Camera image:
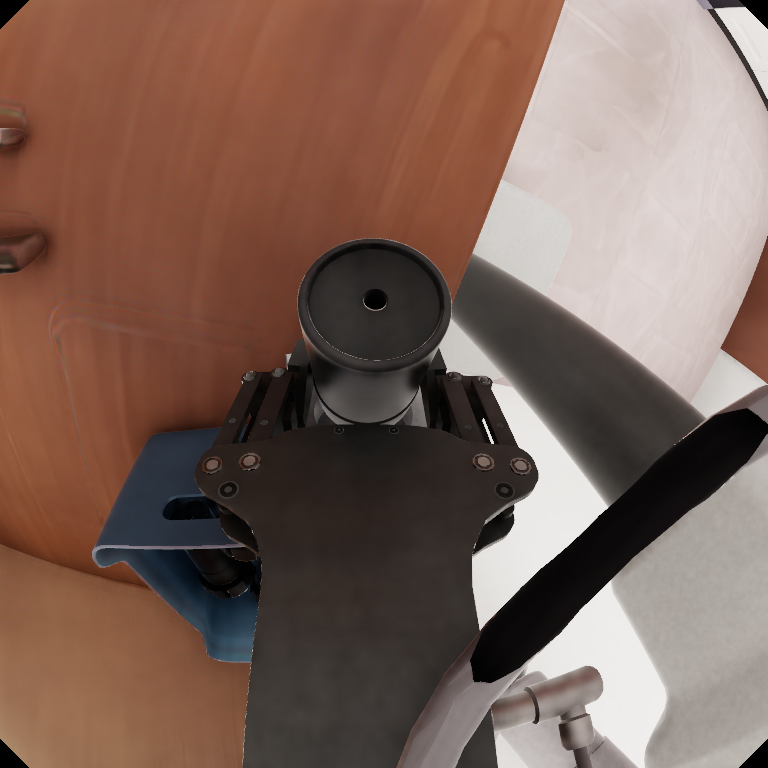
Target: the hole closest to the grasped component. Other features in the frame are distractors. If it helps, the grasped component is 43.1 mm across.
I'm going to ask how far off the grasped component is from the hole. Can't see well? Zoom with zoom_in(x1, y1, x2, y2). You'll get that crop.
zoom_in(90, 140, 470, 520)
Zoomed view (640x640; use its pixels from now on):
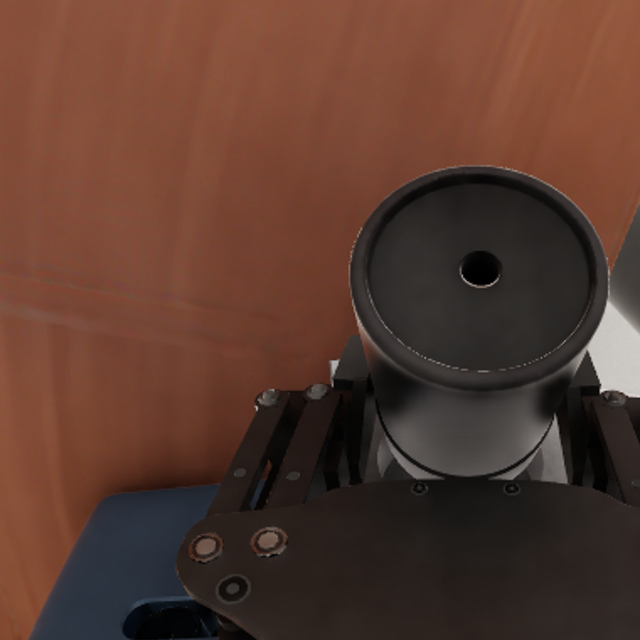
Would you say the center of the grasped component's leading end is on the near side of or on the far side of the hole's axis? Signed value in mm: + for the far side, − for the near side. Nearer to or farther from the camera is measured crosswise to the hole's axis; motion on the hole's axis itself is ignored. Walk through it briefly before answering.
Leading end at (464, 413), hole at (461, 455)
Gap along the axis ≈ 9.3 mm
Pushed straight in, it lands at (461, 436)
Its miss has a component of 18.8 px to the far side
Scale that way ≈ 2.8 px/mm
Offset = 18.8 / 2.8 = 6.7 mm
Answer: 6.7
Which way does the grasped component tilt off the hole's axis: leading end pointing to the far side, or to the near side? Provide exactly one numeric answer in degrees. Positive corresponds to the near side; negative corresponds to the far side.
-26
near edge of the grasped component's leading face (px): (456, 494)
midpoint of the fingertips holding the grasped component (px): (467, 366)
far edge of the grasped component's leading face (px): (471, 339)
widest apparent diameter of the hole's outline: 166 px
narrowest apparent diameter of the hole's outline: 128 px
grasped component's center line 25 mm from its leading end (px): (467, 380)
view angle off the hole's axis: 40°
